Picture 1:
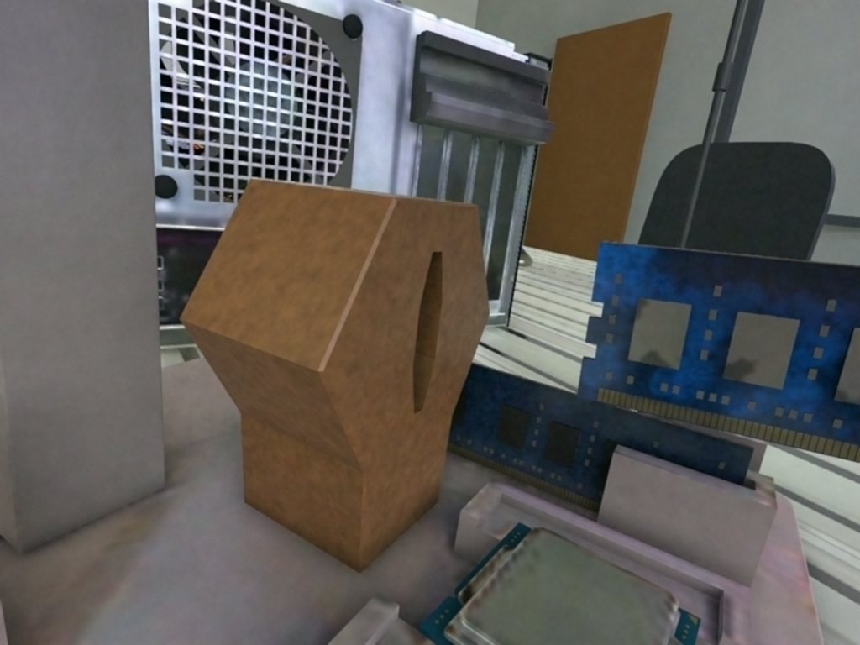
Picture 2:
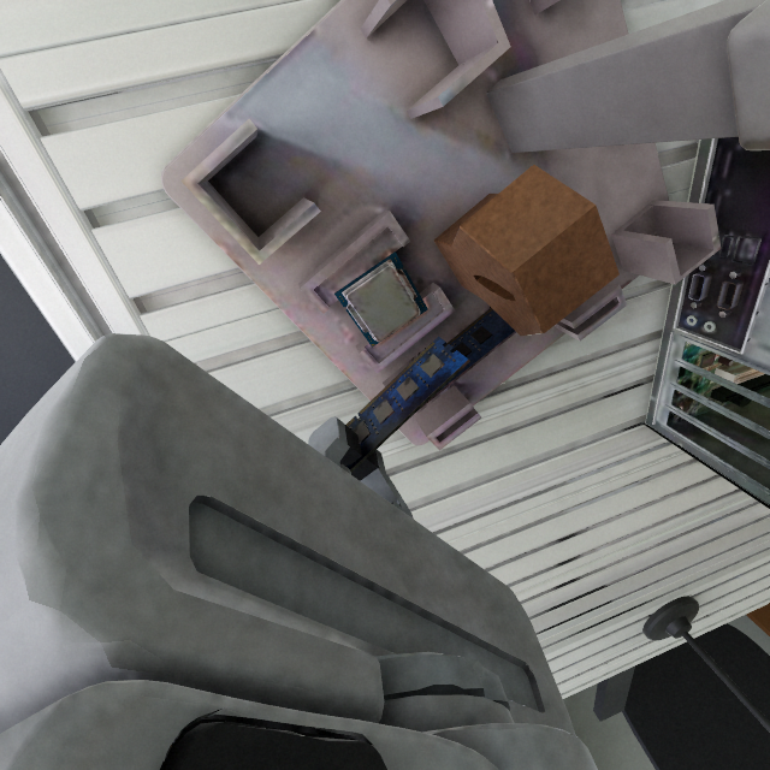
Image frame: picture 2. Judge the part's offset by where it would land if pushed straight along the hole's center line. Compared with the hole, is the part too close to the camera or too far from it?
Too close

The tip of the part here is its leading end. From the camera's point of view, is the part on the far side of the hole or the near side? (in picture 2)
The near side

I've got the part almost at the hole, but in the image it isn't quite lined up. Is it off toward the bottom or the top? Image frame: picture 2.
bottom

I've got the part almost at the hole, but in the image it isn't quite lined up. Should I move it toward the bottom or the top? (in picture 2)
top

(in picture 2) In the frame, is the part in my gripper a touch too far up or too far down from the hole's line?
down

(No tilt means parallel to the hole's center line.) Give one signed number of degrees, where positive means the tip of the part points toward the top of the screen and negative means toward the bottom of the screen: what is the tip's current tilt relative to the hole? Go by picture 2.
4.8

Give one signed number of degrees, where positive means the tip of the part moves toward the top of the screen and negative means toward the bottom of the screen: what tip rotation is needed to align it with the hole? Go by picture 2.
-4.8

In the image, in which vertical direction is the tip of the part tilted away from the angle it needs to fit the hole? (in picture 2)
Up
